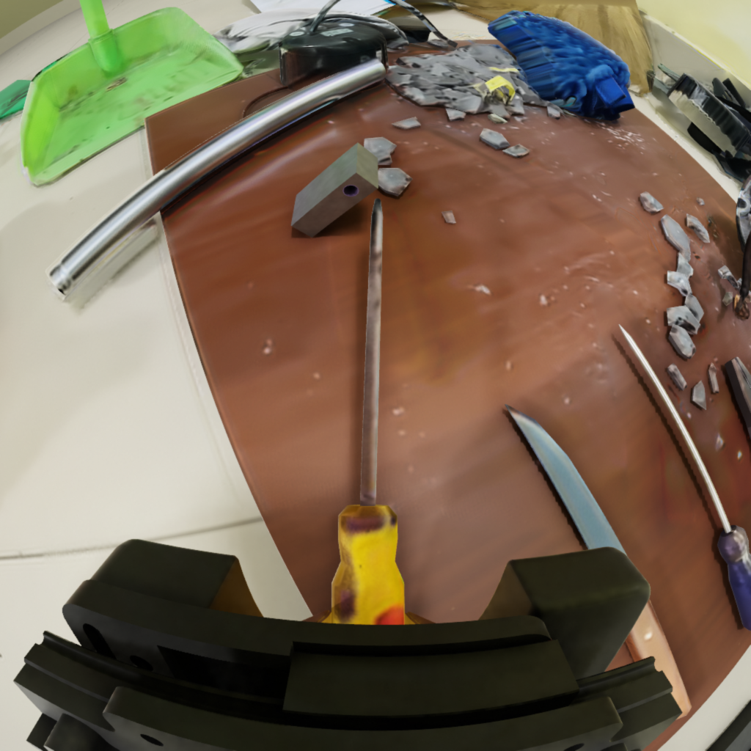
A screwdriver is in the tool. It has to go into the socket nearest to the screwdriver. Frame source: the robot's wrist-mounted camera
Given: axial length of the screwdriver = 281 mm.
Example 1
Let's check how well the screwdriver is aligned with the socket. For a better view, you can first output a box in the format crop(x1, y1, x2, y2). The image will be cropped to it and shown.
crop(320, 150, 440, 270)
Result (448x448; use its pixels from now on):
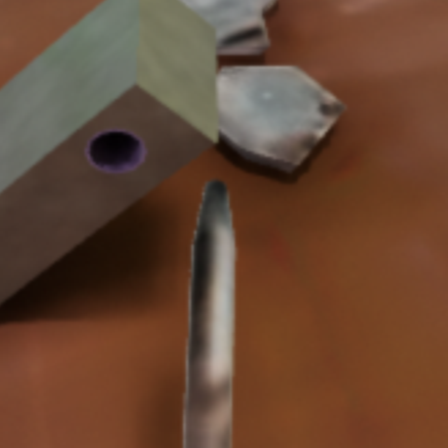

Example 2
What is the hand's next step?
Swing the screwdriver's rear end 5.3° nearer to the camera, pivoting on its leading end. Shift the screwdriver 14.5 mm to the left and 2.5 mm further from the camera. Then guide it straight in.

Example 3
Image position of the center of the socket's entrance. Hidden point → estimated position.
[115, 151]

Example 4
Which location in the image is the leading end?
[215, 186]

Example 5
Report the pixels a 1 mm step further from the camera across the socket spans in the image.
5.0

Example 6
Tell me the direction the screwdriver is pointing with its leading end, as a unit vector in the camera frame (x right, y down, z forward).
[0.00, -0.96, 0.28]

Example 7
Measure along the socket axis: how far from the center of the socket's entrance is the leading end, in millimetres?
10.5 mm

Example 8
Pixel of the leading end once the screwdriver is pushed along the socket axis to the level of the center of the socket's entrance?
[214, 140]
